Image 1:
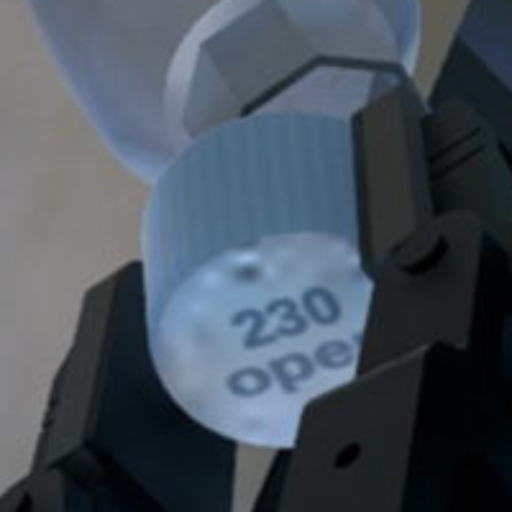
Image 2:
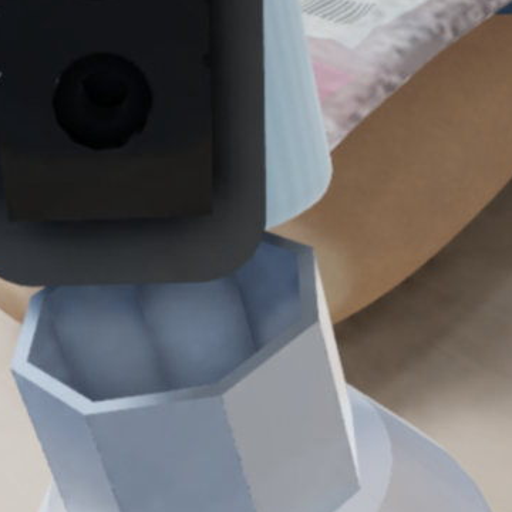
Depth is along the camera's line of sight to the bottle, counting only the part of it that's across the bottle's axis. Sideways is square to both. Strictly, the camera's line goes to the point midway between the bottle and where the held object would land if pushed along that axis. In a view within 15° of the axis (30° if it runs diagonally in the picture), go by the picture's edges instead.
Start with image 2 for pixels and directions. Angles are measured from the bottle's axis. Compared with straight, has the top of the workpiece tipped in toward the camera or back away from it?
It has tipped 14 degrees back away from the camera.

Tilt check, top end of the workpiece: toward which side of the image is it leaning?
Right

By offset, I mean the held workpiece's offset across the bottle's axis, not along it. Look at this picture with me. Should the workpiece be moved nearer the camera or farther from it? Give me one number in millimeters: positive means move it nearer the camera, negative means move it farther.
+9.5 mm

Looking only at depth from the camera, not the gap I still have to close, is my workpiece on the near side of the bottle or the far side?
It's on the far side.
